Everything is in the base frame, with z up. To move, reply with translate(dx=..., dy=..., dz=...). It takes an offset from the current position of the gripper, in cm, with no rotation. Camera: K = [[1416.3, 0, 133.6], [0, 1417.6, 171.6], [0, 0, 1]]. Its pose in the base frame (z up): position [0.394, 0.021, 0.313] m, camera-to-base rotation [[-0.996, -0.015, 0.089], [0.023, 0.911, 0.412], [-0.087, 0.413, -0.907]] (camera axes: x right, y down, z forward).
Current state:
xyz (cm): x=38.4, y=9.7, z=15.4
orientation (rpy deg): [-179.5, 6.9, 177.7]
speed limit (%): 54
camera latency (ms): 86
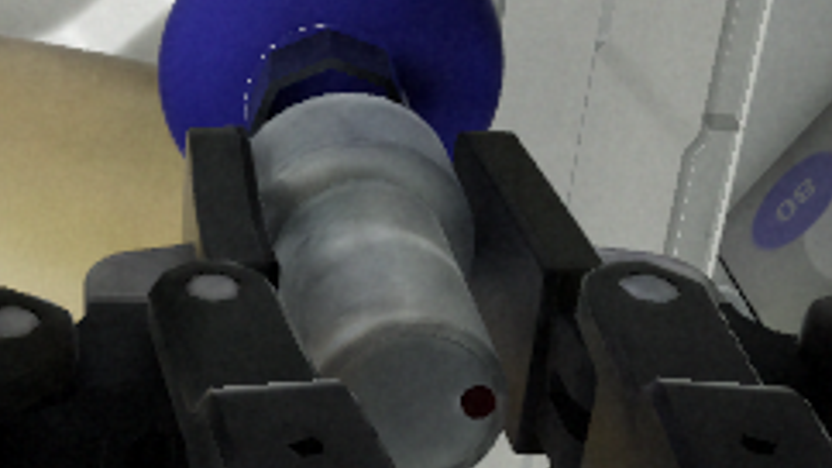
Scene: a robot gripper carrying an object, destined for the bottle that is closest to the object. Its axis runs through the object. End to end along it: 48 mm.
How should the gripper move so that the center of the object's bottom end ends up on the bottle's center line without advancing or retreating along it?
translate(dx=0.0, dy=0.0, dz=0.0)
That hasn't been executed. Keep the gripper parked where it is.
translate(dx=0.0, dy=0.0, dz=0.0)
